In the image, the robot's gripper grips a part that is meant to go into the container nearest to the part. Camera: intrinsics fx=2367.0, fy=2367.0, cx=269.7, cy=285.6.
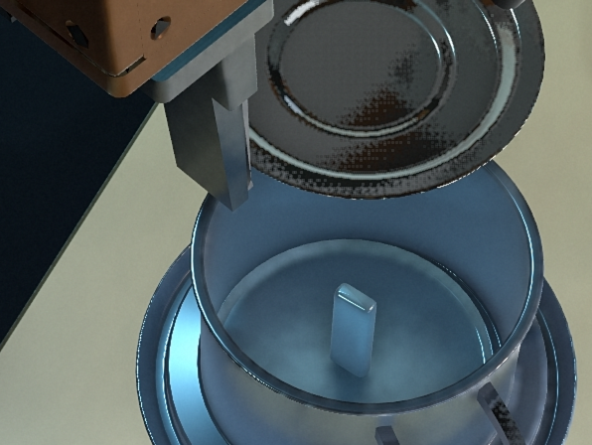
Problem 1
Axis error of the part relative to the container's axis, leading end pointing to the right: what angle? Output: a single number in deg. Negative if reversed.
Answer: 0
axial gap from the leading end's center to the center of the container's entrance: 7.2 mm
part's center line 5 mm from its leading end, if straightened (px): (361, 51)
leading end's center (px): (360, 66)

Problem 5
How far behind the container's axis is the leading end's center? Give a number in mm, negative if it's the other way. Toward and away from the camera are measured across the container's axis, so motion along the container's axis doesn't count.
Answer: 41.0

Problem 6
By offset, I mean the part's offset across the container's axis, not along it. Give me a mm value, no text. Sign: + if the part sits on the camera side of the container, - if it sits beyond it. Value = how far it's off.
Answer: -41.0
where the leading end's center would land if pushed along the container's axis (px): (358, 86)
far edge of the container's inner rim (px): (378, 121)
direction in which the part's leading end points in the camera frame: [-0.02, 0.51, 0.86]
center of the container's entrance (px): (367, 257)

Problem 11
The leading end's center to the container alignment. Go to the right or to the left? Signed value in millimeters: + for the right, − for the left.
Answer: 4.7

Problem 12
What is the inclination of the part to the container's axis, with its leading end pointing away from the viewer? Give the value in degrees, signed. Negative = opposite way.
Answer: 0
